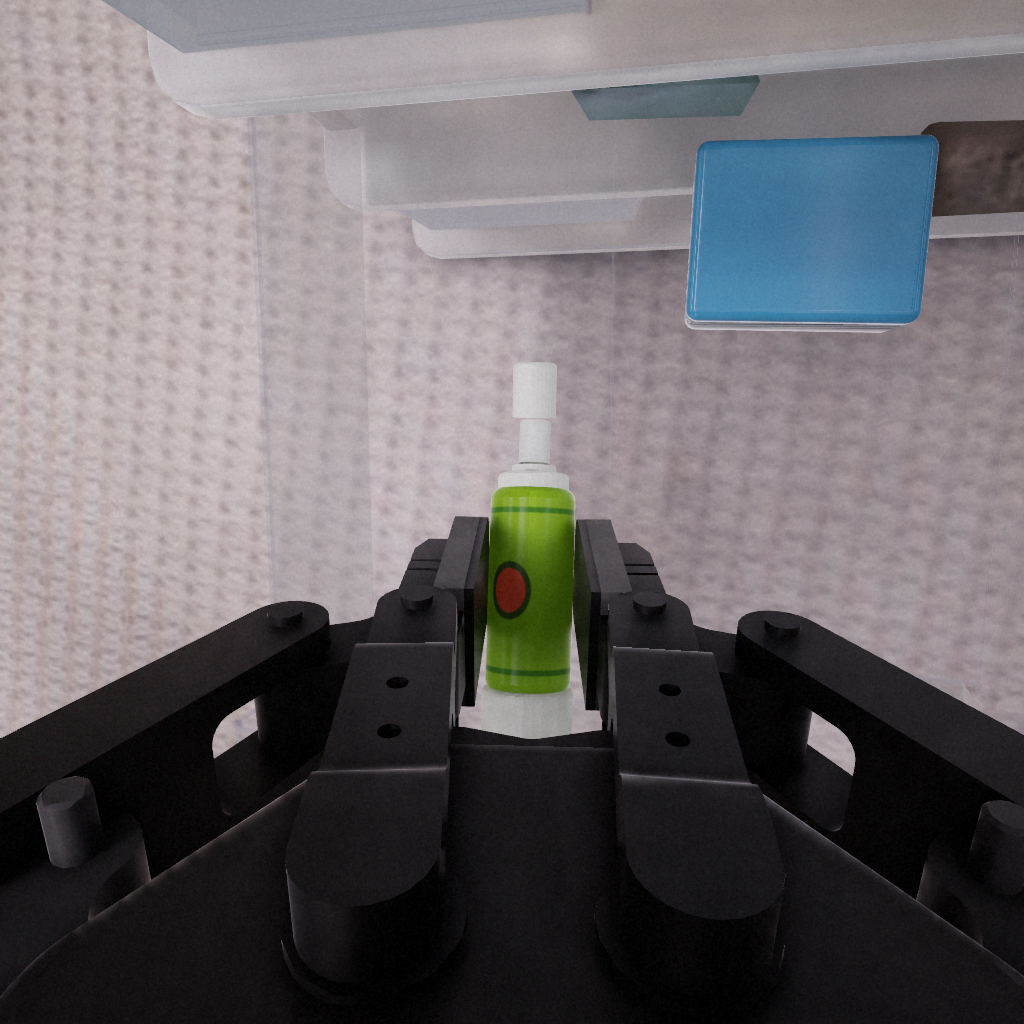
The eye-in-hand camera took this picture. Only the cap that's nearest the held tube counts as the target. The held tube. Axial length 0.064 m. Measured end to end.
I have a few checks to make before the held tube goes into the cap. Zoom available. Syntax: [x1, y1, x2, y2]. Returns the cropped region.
[440, 350, 620, 530]
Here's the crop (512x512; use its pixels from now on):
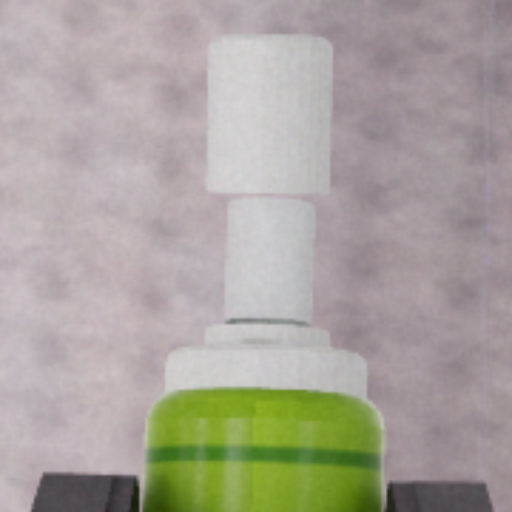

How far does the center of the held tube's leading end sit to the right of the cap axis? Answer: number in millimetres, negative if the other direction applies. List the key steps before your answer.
Leading end at (271, 204), cap at (267, 191)
Gap along the axis ≈ 0.9 mm
Pushed straight in, it lands at (272, 192)
Its miss has a component of 4.3 px to the right
Scale that way ≈ 13.49 px/mm
Offset = 4.3 / 13.49 = 0.3 mm
Answer: 0.3

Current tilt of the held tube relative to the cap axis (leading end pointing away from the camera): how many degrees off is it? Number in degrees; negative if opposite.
11
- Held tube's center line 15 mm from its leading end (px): (265, 407)
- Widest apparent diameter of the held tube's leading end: 87 px
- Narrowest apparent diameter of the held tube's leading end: 15 px
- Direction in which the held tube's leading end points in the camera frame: [0.03, -1.00, 0.06]
